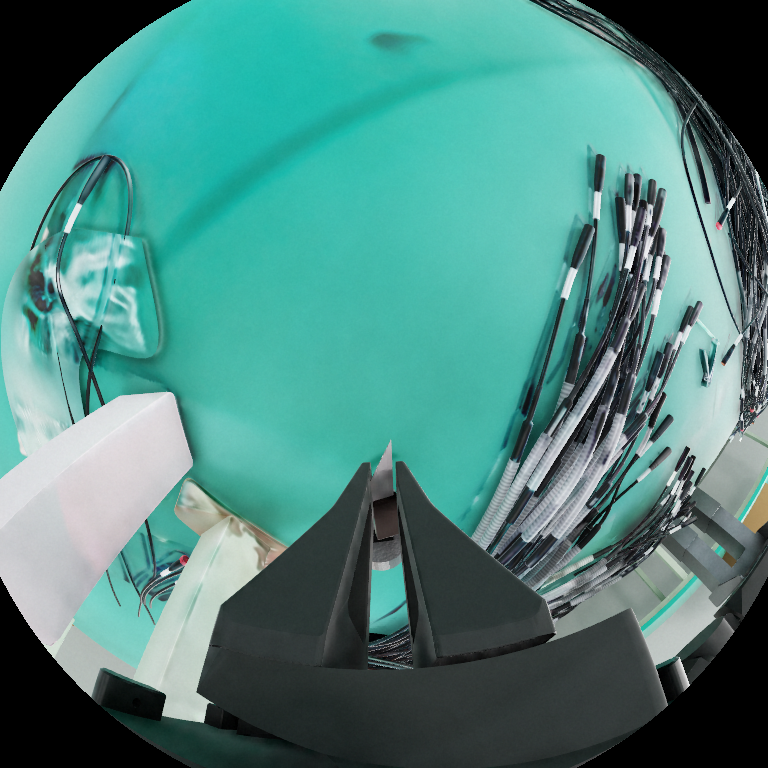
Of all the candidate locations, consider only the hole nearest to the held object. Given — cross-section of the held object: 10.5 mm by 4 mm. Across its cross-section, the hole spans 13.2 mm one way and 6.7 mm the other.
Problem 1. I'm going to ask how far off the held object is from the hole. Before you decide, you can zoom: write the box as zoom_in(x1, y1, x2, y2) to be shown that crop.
zoom_in(350, 470, 450, 570)
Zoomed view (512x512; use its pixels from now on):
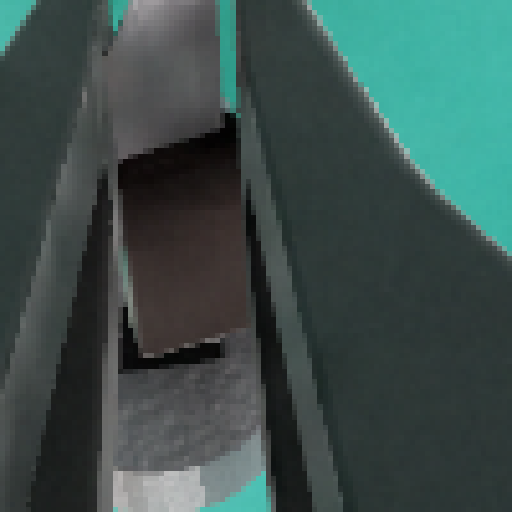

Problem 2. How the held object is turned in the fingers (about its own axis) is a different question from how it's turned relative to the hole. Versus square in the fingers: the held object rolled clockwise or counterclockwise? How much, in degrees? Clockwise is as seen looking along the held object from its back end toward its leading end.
17° counterclockwise

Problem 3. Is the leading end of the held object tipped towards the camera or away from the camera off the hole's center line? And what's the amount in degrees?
5° towards

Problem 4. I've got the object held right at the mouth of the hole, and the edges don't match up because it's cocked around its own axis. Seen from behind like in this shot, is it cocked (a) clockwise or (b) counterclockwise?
b

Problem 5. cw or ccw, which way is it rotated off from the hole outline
ccw

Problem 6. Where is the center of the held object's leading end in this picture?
[192, 330]

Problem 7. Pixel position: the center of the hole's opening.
[151, 335]

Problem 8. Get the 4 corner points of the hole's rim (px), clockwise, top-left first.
[75, 310], [218, 293], [229, 358], [82, 376]

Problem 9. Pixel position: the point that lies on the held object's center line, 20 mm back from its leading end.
[182, 226]

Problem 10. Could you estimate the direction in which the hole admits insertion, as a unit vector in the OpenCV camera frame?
[0.04, 0.76, 0.64]

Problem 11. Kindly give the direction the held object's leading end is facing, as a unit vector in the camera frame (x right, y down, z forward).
[0.05, 0.81, 0.58]

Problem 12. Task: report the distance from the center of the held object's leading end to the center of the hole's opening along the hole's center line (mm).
0.9

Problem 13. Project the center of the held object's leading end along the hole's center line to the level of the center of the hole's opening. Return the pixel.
[192, 333]

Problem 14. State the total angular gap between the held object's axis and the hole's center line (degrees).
5
